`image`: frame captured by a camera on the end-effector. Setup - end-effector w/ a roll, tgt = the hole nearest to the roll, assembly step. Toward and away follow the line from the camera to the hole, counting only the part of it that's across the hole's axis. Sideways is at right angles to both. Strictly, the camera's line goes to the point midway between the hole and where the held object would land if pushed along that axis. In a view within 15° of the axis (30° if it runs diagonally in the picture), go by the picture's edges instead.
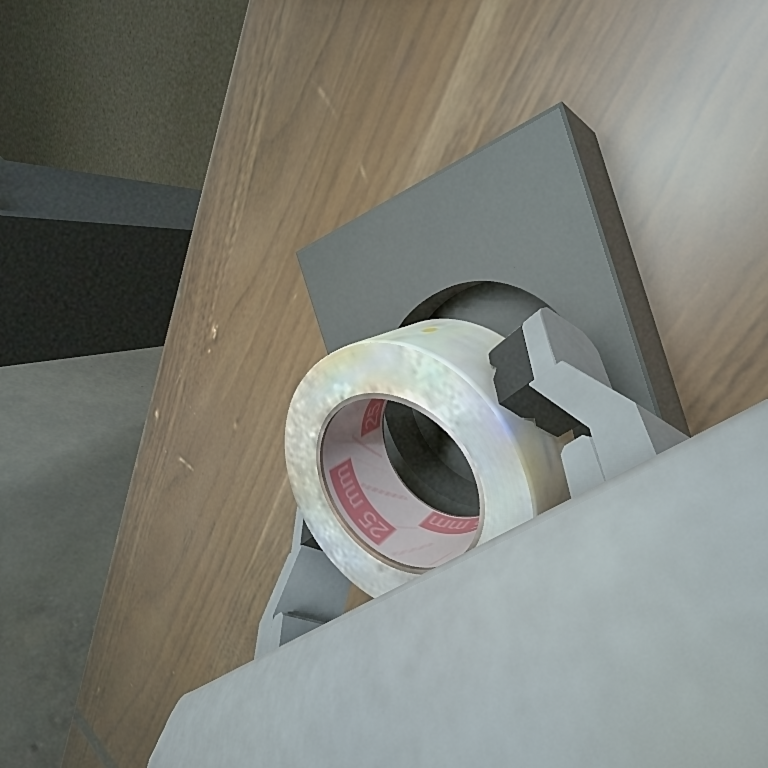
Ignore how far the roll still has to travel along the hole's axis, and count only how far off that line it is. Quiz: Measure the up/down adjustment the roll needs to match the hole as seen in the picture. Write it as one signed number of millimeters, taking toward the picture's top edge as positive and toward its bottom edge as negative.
+7 mm

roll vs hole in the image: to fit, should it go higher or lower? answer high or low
high

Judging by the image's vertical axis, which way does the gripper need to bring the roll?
Up

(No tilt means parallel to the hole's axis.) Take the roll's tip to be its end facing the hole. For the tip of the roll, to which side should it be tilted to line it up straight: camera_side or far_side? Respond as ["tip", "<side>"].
["tip", "far_side"]

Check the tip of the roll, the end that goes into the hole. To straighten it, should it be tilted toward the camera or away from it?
Away from it

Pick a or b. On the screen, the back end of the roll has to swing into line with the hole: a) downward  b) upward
b

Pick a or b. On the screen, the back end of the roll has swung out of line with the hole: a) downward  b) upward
a

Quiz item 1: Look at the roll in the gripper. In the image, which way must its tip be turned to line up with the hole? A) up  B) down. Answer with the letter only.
B
